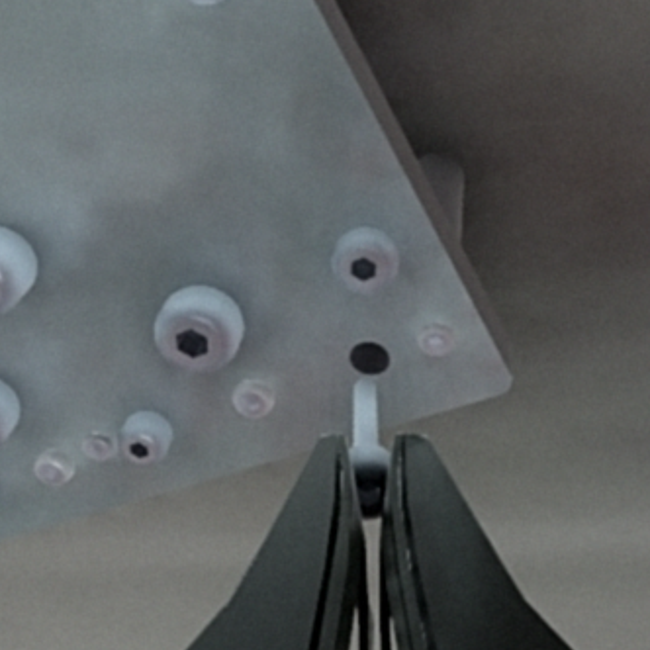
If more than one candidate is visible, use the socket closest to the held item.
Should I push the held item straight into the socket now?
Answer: No. Tilt the held item's tail end 6° left and 14° away from the camera, pivoting on its leading end. Move the held item 2.8 mm towards the camera. Then guide it straight in.
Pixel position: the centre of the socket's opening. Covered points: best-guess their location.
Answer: [369, 358]
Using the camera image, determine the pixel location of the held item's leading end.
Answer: [364, 386]
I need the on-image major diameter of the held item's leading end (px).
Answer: 22
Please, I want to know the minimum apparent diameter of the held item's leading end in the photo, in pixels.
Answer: 20
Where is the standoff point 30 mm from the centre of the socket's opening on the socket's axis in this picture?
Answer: [338, 516]
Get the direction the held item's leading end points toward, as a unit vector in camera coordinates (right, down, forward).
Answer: [-0.02, -0.25, 0.97]
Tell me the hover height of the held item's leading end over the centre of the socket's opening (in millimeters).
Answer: 3.2
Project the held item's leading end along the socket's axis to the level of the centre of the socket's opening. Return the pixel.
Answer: [367, 372]
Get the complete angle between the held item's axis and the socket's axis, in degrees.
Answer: 15
